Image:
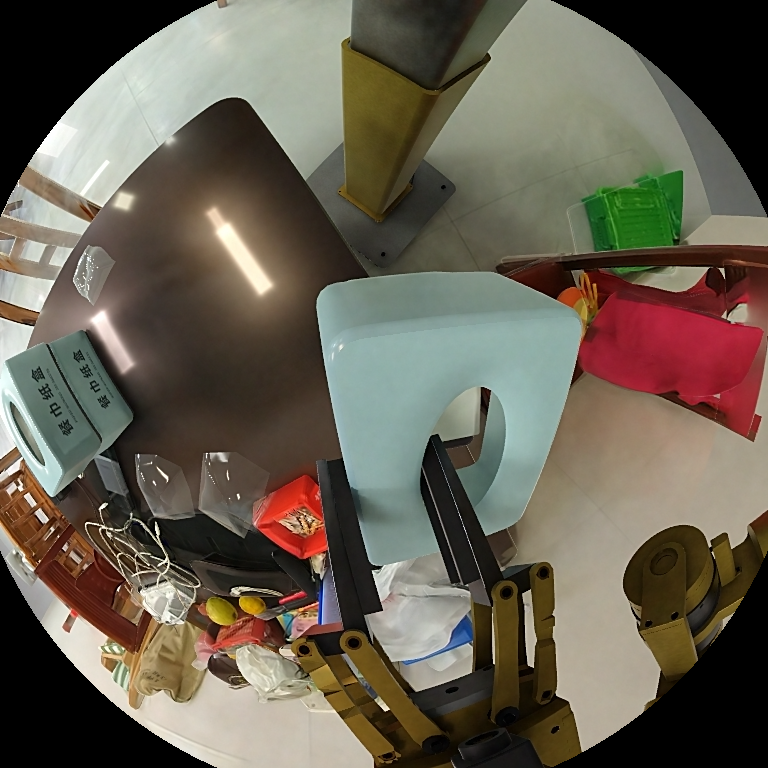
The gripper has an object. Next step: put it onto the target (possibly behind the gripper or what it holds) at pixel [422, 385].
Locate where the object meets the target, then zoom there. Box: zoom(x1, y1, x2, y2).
zoom(190, 170, 550, 530)
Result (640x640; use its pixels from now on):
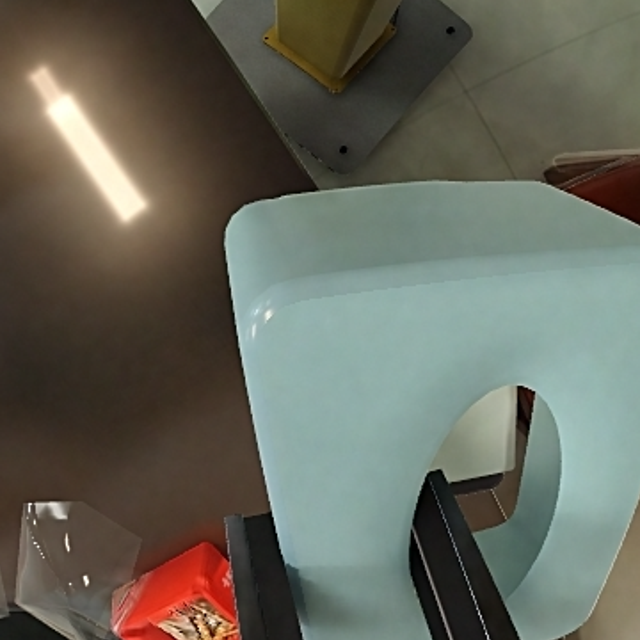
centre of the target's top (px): x=413, y=382
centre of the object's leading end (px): x=410, y=407
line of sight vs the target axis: 24°
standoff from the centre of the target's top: 1.94 cm
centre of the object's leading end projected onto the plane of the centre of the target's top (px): x=399, y=389
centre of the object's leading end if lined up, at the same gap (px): x=426, y=399
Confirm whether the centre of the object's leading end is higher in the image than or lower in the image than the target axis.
lower
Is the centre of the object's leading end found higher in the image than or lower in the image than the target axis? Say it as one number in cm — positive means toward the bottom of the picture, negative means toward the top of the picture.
0.29
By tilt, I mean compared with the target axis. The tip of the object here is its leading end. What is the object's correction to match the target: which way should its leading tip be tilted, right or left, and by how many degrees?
Right, 6 degrees
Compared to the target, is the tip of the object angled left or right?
Left.
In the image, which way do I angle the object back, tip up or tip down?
Tip down
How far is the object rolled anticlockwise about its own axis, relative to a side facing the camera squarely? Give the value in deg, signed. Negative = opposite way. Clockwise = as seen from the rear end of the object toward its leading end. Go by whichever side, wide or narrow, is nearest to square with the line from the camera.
-26
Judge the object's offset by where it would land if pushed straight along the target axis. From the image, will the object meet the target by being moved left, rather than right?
No
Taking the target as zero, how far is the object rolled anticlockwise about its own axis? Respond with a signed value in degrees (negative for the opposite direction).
-1
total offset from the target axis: 0.65 cm
